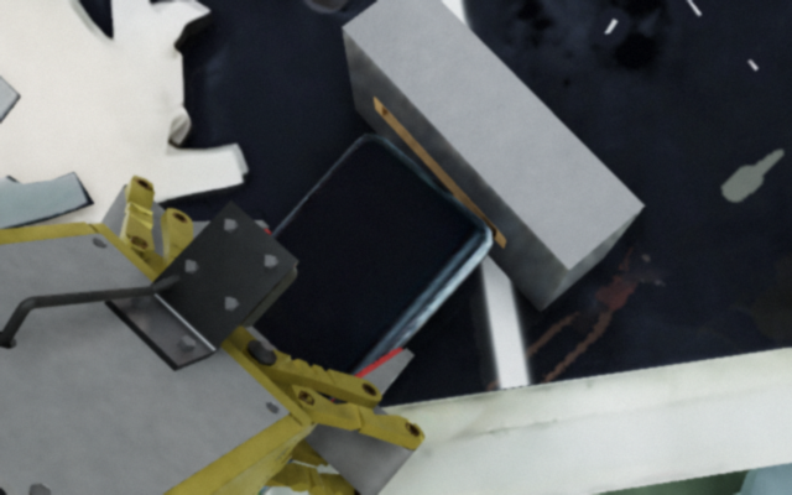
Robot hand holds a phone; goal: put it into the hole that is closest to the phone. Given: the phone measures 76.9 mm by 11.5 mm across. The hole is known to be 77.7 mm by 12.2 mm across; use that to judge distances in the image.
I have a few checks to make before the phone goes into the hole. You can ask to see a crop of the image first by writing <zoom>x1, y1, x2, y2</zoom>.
<zoom>110, 20, 540, 450</zoom>
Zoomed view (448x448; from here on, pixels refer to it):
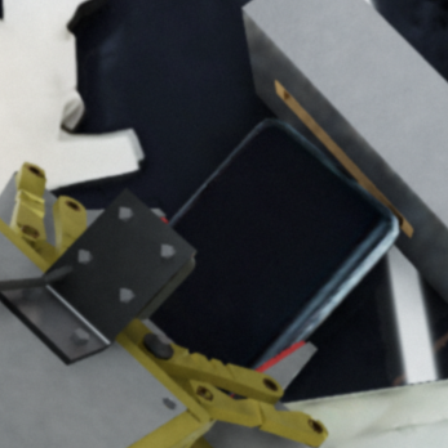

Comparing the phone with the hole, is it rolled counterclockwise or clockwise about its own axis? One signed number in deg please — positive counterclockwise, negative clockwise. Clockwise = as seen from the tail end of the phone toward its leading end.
-1

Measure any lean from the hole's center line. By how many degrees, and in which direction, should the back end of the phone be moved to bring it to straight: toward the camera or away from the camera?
3°, toward the camera

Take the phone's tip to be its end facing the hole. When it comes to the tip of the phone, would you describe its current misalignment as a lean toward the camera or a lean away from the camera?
Toward

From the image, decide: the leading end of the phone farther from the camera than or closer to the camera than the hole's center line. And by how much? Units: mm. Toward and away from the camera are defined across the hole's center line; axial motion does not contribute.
closer, 2.0 mm

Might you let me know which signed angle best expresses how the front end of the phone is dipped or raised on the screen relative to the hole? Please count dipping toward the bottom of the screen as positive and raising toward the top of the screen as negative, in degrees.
-9°

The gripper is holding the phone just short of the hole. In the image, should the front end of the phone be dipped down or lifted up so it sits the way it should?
down
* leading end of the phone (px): [338, 168]
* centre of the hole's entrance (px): [341, 157]
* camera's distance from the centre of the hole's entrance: 36.2 cm
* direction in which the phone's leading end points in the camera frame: [0.67, -0.74, 0.11]
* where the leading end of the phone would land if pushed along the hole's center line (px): [346, 161]
